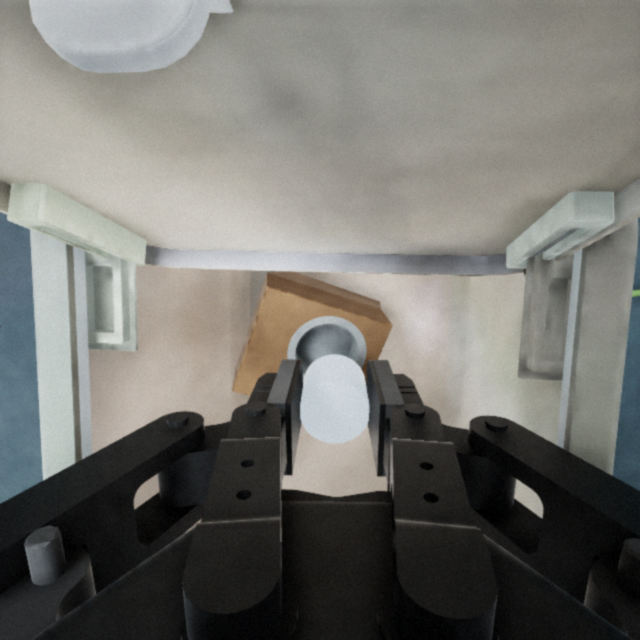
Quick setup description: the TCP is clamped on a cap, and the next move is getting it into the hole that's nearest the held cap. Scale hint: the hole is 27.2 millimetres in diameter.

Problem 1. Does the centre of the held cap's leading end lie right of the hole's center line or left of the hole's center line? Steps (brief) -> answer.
Leading end at [334, 383], hole at [327, 353]
Gap along the axis ≈ 22.3 mm
Pushed straight in, it lands at [327, 358]
Its miss has a component of 1.5 px left
Scale that way ≈ 2.34 px/mm
Offset = 1.5 / 2.34 = 0.6 mm
=> Left
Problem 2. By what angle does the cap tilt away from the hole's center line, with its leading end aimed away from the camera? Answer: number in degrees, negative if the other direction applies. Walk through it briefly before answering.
Leading end at [334, 383]
20 mm back along its center line: [334, 407]
If it were straight, that would be at [342, 410]
The difference has a component of 4.6 px towards the camera
At about 2.54 px/mm, that's 4.6 / 2.54 = 1.8 mm
Its rear end leans asin(1.8 / 20) = 5° that way, so its leading end points away from the camera
=> 5
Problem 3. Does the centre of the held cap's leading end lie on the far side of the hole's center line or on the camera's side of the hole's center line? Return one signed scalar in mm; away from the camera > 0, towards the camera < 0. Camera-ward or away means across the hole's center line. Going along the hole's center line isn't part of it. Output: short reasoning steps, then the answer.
Leading end at [334, 383], hole at [327, 353]
Gap along the axis ≈ 22.3 mm
Pushed straight in, it lands at [327, 358]
Its miss has a component of 4.5 px away from the camera
Scale that way ≈ 2.12 px/mm
Offset = 4.5 / 2.12 = 2.1 mm
=> 2.1
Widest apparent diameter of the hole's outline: 64 px
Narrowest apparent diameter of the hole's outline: 58 px
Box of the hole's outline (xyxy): [295, 323, 358, 382]
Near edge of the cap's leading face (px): [326, 355]
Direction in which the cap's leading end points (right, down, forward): [0.02, -0.29, 0.96]
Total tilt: 8°
